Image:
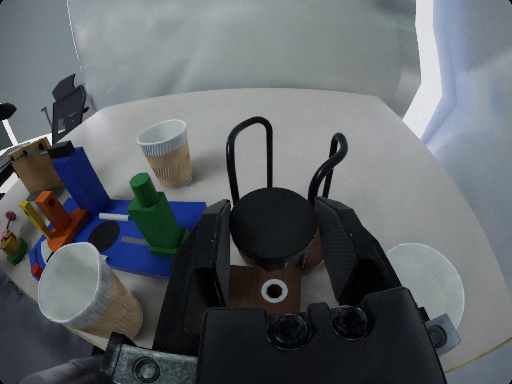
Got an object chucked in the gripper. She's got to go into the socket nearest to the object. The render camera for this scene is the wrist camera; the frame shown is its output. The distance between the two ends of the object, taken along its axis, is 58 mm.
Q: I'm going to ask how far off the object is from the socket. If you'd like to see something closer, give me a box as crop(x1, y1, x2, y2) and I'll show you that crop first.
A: crop(230, 230, 330, 330)
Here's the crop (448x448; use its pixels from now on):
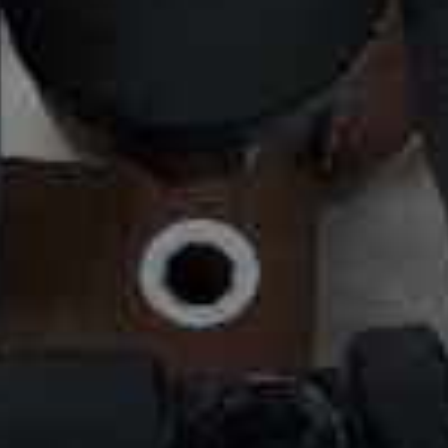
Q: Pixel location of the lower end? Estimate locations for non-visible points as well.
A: x=186, y=177
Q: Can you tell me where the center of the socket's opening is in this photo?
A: x=199, y=271
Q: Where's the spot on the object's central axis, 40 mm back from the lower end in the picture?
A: x=190, y=40
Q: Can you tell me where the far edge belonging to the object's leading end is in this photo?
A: x=186, y=152
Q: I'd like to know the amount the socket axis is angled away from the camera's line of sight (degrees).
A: 22°
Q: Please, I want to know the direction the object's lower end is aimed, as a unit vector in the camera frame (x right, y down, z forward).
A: [0.05, 0.69, 0.72]
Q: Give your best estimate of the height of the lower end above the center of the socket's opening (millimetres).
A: 27 mm
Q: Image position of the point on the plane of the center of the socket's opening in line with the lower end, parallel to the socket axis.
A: x=186, y=248
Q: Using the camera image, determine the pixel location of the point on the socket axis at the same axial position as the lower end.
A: x=201, y=203
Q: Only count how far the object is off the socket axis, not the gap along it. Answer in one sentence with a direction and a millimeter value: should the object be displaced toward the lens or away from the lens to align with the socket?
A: It should be displaced 4 mm toward the lens.
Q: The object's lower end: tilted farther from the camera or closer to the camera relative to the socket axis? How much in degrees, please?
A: farther, 4°
